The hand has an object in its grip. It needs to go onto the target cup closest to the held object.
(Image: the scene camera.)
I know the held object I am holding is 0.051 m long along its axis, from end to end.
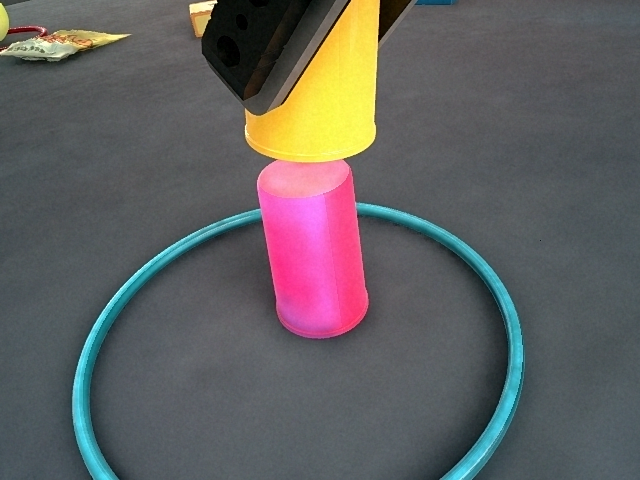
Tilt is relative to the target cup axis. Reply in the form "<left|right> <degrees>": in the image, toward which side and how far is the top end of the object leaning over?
right 6
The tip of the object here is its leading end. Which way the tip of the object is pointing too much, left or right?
It points too much to the left.
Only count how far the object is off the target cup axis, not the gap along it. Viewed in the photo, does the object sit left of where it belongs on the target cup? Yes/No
No
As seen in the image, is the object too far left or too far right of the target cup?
Too far right
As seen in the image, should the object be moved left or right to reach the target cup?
Left
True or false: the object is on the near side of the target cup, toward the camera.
False
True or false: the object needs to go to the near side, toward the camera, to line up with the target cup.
True
